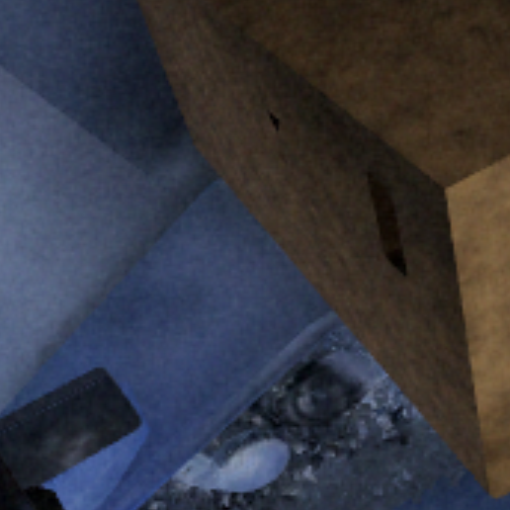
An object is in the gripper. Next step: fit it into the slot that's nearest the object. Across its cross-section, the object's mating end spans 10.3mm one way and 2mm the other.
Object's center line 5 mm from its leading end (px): [81, 418]
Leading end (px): [125, 394]
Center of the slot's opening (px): [387, 226]
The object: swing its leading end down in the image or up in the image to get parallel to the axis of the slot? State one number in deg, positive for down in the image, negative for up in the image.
2
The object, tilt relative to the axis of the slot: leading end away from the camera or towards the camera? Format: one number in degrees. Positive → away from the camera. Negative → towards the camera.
-1
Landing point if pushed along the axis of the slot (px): [416, 247]
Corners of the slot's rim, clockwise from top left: [364, 168], [390, 190], [408, 280], [385, 256]
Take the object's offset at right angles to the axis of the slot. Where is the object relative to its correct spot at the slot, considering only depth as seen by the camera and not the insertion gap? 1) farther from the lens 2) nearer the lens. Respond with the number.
2
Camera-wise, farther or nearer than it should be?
Nearer
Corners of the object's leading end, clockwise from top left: [103, 360], [140, 414], [146, 427], [109, 373]
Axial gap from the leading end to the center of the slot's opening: 30.6 mm
